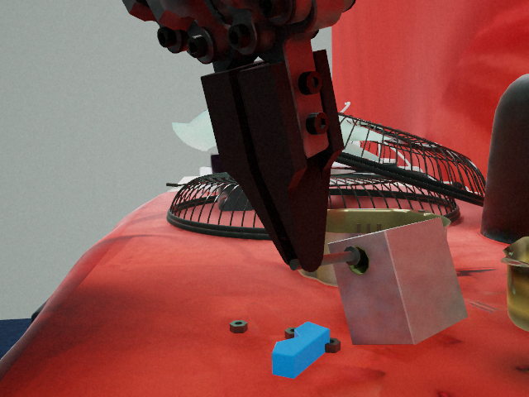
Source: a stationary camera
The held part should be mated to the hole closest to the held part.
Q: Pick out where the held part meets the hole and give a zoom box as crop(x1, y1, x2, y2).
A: crop(300, 220, 400, 320)
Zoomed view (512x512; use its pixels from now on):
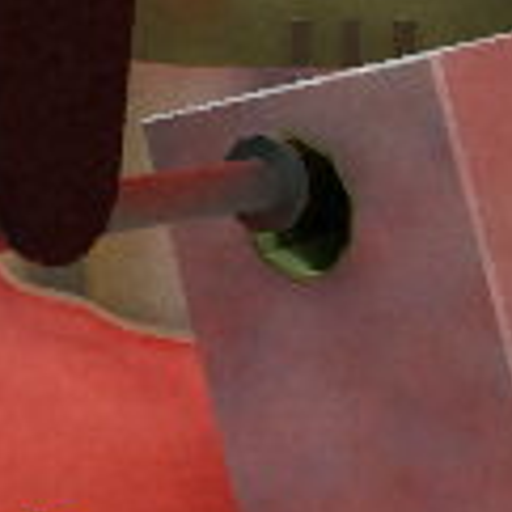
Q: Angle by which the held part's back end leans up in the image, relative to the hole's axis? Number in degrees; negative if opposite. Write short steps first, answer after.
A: Leading end at (282, 180)
10 mm back along its center line: (181, 196)
If it were straight, that would be at (180, 208)
The difference has a component of 11.4 px up in the image
At about 16.34 px/mm, that's 11.4 / 16.34 = 0.7 mm
Its back end leans asin(0.7 / 10) = 4° that way, so its leading end points down in the image
Answer: 4
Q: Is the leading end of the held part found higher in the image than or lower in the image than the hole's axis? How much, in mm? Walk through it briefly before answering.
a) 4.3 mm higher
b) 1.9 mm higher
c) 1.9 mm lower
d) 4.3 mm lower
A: Leading end at (282, 180), hole at (296, 207)
Gap along the axis ≈ 1.7 mm
Pushed straight in, it lands at (299, 175)
Its miss has a component of 29.8 px up in the image
Scale that way ≈ 15.57 px/mm
Offset = 29.8 / 15.57 = 1.9 mm
Answer: b
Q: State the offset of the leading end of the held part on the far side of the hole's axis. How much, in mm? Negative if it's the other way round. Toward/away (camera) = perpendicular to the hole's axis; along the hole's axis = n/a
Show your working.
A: Leading end at (282, 180), hole at (296, 207)
Gap along the axis ≈ 1.7 mm
Pushed straight in, it lands at (299, 175)
Its miss has a component of 12.2 px toward the camera
Scale that way ≈ 11.78 px/mm
Offset = 12.2 / 11.78 = 1.0 mm
Answer: -1.0
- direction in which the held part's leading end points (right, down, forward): [0.75, -0.02, 0.66]
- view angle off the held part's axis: 39°
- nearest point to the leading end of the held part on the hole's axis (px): (279, 212)
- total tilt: 5°
